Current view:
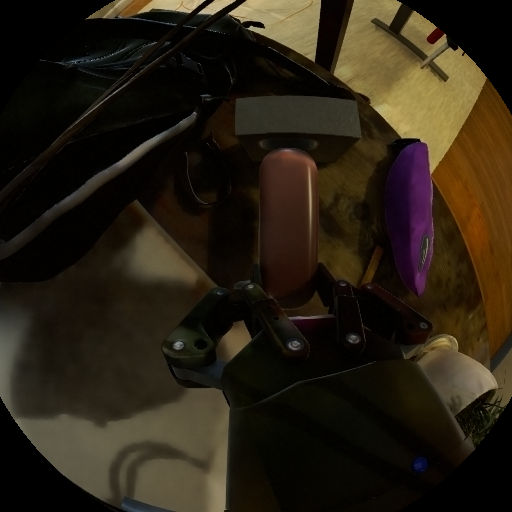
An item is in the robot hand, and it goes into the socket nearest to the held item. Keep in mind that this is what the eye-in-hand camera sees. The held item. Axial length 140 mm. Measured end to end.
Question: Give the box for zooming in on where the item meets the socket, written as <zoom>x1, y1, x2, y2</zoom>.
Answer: <zoom>100, 80, 380, 360</zoom>
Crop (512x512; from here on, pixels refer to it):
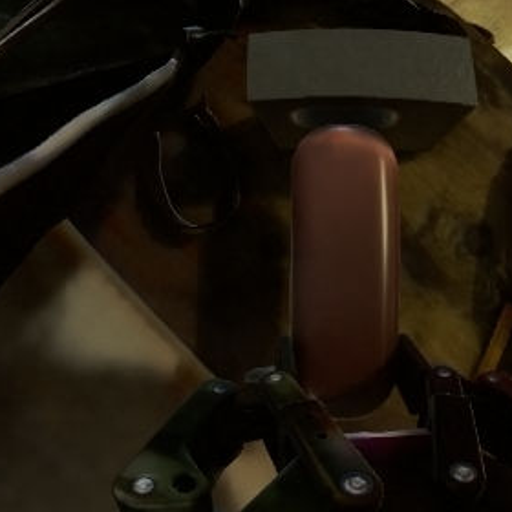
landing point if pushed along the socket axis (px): (343, 109)
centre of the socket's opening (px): (344, 118)
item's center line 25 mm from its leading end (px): (344, 176)
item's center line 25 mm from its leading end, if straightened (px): (344, 178)
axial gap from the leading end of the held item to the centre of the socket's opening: 11.0 mm
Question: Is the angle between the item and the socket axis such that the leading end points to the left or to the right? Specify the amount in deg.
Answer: 0 degrees
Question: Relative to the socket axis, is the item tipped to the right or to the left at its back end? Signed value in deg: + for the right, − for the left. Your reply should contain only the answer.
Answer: 0
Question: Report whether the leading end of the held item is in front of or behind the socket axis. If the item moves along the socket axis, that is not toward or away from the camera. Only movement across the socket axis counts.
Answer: in front
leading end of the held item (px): (343, 129)
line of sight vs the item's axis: 65 degrees
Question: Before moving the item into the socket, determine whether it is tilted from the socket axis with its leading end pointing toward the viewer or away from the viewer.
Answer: away
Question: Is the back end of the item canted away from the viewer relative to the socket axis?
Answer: no
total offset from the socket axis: 14.0 mm
